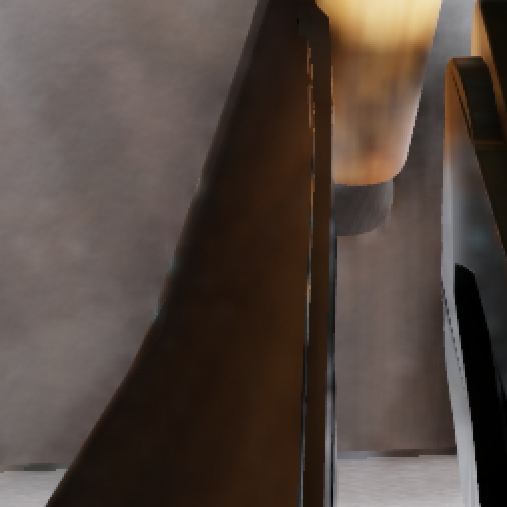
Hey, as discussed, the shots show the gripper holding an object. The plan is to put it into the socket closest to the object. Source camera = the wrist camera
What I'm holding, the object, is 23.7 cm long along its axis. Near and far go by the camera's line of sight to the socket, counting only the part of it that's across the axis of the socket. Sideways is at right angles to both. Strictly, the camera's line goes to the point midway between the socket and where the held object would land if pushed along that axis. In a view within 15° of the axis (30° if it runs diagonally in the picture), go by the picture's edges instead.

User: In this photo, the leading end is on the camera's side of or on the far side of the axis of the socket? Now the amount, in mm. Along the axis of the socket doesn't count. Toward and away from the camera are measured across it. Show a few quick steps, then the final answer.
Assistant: Leading end at x=357, y=144, socket at x=338, y=182
Gap along the axis ≈ 2.7 mm
Pushed straight in, it lands at x=352, y=156
Its miss has a component of 29.3 px away from the camera
Scale that way ≈ 12.78 px/mm
Offset = 29.3 / 12.78 = 2.3 mm
=> far side, 2.3 mm
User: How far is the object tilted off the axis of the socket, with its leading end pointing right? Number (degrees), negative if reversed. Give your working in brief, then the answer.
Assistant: Leading end at x=357, y=144
10 mm back along its center line: x=363, y=93
If it were straight, that would be at x=377, y=97
The difference has a component of 14.3 px left
At about 15.08 px/mm, that's 14.3 / 15.08 = 0.9 mm
Its rear end leans asin(0.9 / 10) = 5° that way, so its leading end points right
=> 5
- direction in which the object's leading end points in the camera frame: [0.06, 0.39, 0.92]
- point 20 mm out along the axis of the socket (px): x=378, y=87
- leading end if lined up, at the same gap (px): x=343, y=170
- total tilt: 6 deg
